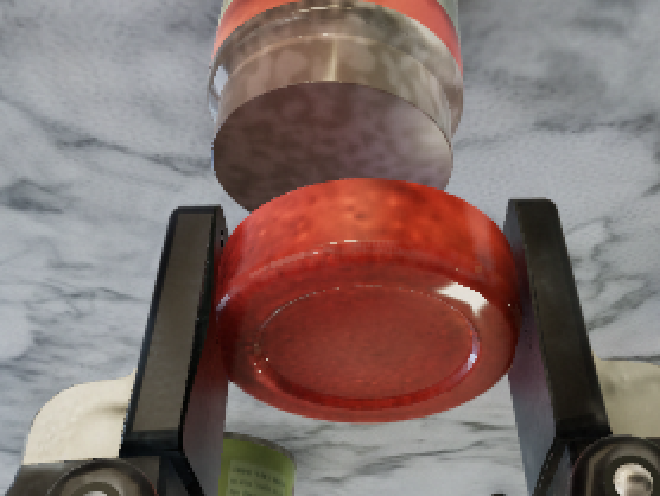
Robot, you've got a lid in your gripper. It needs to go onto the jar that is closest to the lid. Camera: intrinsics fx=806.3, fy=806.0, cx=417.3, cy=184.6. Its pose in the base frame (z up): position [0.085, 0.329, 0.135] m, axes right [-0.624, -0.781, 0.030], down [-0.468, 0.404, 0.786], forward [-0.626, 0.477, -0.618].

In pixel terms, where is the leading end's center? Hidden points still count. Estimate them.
(368, 278)
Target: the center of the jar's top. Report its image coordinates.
(333, 167)
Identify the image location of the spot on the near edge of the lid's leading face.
(374, 177)
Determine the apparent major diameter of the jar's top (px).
243
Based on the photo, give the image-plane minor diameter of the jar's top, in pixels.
153
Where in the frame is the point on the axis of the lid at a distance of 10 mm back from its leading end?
(368, 335)
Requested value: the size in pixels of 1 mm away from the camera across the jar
3.8
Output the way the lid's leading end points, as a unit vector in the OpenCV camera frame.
[-0.04, -0.73, 0.69]
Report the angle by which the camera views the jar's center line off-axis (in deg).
50.7
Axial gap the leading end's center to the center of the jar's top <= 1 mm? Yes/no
No
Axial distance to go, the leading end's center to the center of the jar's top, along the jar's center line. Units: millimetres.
21.4 mm
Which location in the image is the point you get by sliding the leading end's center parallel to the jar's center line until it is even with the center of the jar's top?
(369, 168)
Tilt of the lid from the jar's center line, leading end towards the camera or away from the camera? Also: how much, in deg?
5.3° away
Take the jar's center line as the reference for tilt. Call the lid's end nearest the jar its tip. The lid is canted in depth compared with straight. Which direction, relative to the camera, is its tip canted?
Away from the camera
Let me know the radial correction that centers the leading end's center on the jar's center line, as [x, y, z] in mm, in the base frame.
[4.0, 4.5, 0.0]
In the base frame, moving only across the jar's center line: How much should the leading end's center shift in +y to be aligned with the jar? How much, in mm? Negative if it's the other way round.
4.5
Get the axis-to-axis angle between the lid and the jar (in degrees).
5.3
